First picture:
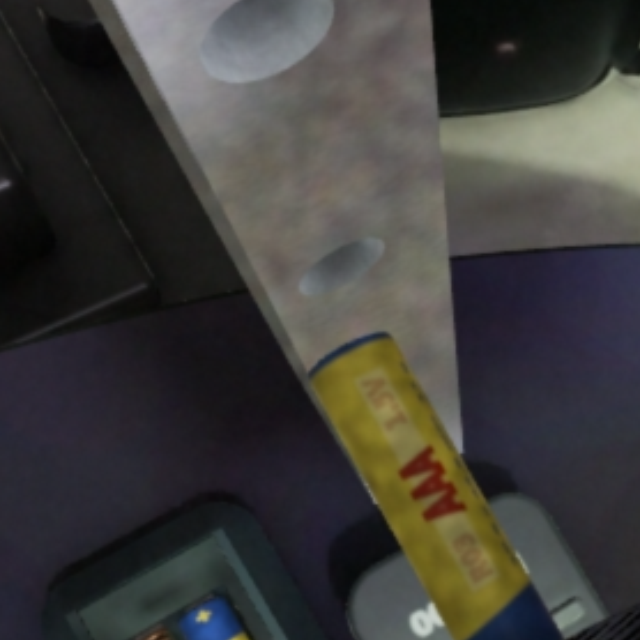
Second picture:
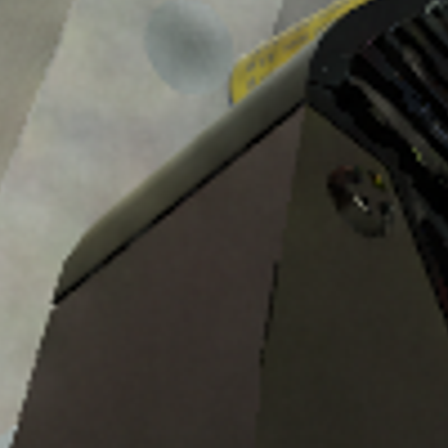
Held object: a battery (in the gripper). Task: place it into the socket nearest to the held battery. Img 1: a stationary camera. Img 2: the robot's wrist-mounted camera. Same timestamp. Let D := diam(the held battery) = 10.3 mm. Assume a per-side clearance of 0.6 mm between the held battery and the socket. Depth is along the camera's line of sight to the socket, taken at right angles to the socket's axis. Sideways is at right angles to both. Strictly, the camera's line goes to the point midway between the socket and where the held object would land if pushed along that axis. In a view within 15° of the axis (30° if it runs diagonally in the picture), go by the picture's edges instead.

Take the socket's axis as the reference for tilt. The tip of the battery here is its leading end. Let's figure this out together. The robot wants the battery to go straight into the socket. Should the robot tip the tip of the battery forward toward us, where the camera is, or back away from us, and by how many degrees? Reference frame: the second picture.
Back away from us, 5 degrees.
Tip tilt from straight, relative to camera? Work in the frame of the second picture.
5° toward the camera.
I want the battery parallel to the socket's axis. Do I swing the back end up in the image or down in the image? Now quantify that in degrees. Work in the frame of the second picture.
1 deg down
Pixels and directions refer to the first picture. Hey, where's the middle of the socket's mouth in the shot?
(342, 267)
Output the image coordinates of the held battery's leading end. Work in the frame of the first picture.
(347, 352)
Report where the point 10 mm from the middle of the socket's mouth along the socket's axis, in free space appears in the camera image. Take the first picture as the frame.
(384, 334)
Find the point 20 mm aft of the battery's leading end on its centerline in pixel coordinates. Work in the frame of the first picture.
(434, 507)
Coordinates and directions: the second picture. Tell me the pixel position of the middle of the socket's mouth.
(189, 45)
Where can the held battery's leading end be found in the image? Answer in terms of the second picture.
(264, 97)
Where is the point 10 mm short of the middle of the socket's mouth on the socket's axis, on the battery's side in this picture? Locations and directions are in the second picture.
(233, 21)
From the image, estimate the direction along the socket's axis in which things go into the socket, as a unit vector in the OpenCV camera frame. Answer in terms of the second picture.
[-0.55, 0.31, 0.78]
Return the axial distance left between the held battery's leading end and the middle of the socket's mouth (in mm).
12.3
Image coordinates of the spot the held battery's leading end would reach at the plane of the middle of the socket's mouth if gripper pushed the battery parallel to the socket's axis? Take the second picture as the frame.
(208, 124)
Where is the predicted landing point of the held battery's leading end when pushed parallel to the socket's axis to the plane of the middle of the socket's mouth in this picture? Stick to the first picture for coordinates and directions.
(293, 265)
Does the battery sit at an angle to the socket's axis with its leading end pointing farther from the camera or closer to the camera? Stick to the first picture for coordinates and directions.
closer
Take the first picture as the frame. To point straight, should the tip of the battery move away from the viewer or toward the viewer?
away
